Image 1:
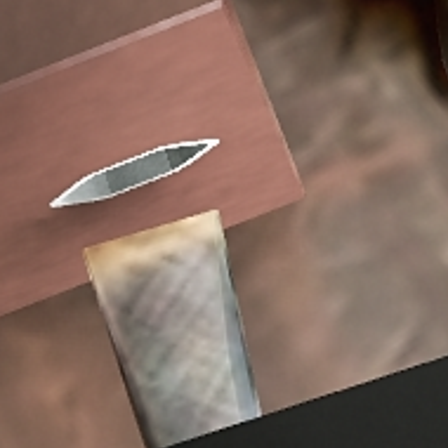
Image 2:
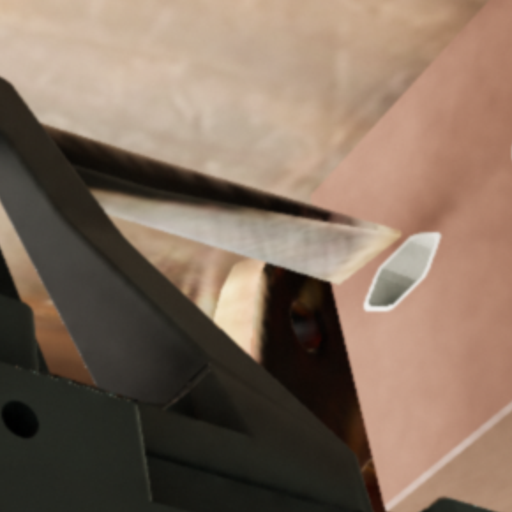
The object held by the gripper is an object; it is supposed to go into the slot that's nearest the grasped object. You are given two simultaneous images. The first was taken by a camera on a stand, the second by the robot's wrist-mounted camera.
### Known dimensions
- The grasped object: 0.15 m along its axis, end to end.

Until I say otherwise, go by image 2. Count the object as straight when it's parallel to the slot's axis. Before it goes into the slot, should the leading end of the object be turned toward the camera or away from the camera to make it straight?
toward
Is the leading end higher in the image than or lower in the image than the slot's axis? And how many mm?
0.4 mm higher
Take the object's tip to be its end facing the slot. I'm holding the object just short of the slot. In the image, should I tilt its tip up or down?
Down
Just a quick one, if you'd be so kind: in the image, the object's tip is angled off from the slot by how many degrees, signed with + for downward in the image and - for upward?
-2.8°
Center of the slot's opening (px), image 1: (134, 172)
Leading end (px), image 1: (150, 230)
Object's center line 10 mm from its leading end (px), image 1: (171, 309)
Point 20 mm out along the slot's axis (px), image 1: (188, 331)
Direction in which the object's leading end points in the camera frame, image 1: [-0.26, -0.81, 0.53]
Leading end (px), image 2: (368, 258)
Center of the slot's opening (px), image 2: (401, 272)
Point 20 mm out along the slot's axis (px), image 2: (306, 237)
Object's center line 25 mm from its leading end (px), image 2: (253, 223)
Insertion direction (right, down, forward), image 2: [0.87, 0.35, 0.36]
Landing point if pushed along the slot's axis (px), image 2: (402, 270)
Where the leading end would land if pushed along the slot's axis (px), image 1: (131, 174)
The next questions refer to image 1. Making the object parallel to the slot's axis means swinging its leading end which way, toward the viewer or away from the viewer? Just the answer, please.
Toward
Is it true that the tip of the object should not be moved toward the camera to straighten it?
No
